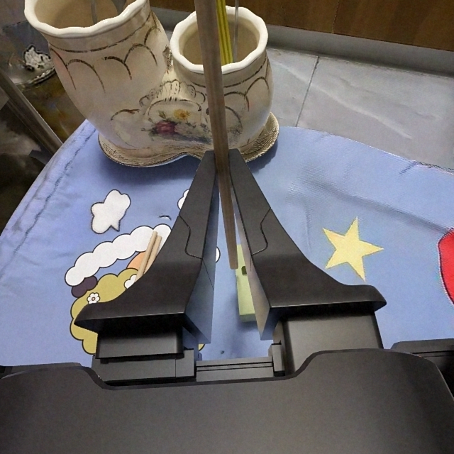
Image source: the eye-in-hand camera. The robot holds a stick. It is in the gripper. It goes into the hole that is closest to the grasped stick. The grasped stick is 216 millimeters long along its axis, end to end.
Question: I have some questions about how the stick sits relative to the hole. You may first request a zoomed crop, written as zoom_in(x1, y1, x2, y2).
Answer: zoom_in(190, 210, 290, 310)
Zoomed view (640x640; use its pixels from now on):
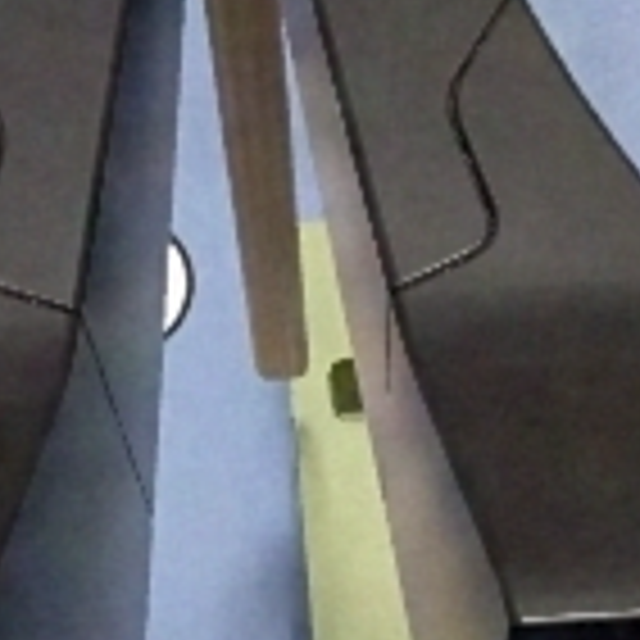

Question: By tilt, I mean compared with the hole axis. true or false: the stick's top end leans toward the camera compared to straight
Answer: false

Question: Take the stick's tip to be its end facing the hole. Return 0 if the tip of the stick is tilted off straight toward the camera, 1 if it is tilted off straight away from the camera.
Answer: 0

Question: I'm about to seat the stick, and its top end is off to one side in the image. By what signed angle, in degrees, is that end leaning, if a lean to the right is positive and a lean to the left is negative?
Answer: 2°

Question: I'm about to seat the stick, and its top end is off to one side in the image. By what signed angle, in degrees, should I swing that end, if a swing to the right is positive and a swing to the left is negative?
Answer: -2°

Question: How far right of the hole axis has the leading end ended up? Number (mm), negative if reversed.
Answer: -9

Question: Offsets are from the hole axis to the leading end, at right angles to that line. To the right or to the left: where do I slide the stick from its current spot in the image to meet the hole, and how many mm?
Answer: To the right, 9 mm
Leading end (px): (281, 356)
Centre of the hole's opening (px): (363, 388)
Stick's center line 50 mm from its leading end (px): (261, 170)
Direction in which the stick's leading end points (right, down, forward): [0.06, 0.46, 0.89]
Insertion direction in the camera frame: [0.08, 0.42, 0.90]
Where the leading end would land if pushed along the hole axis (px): (292, 408)
